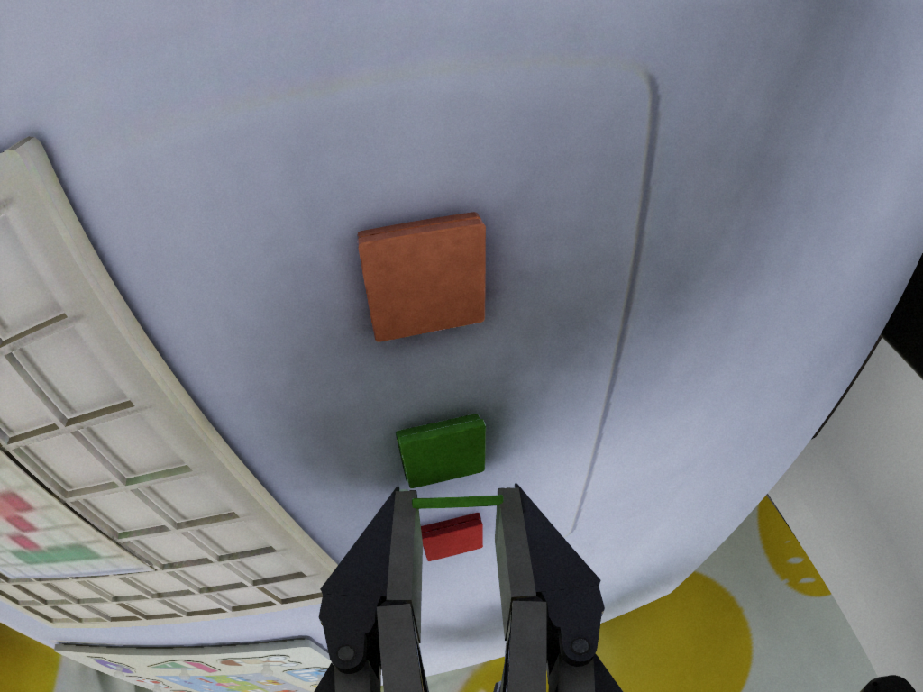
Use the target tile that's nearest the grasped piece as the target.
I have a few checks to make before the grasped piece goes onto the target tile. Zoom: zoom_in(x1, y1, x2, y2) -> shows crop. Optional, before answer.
zoom_in(340, 380, 540, 580)
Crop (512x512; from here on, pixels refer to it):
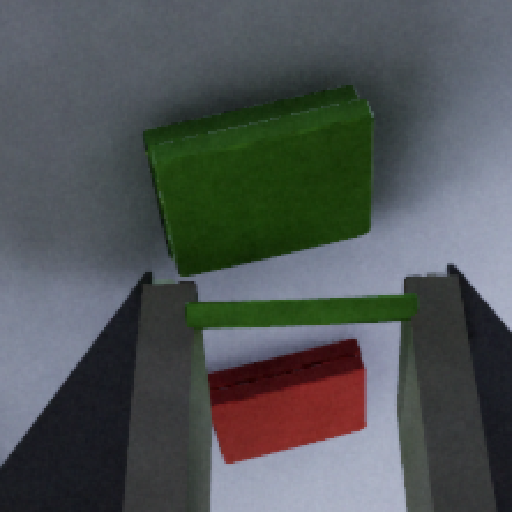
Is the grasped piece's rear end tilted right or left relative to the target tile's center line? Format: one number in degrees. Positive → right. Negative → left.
-15
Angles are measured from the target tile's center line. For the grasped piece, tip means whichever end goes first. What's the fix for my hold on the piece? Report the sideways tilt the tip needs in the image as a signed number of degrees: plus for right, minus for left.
-15°
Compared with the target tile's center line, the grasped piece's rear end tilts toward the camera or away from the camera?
Away
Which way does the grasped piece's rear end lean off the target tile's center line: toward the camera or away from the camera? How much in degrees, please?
Away, 28°
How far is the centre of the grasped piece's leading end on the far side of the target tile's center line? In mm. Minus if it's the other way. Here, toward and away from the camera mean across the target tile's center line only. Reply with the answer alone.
5.7
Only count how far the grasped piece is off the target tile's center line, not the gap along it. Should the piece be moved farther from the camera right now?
No
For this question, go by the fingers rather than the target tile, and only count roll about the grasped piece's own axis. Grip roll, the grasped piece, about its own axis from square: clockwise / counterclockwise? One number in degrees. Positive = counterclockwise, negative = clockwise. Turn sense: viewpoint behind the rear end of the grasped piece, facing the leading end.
-1
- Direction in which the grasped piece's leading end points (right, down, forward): [-0.04, -0.94, 0.33]
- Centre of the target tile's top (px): [271, 203]
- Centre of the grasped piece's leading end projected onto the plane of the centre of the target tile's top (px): [276, 227]
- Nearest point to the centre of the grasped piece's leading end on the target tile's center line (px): [294, 277]
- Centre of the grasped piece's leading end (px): [298, 300]
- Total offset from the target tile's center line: 5.7 mm
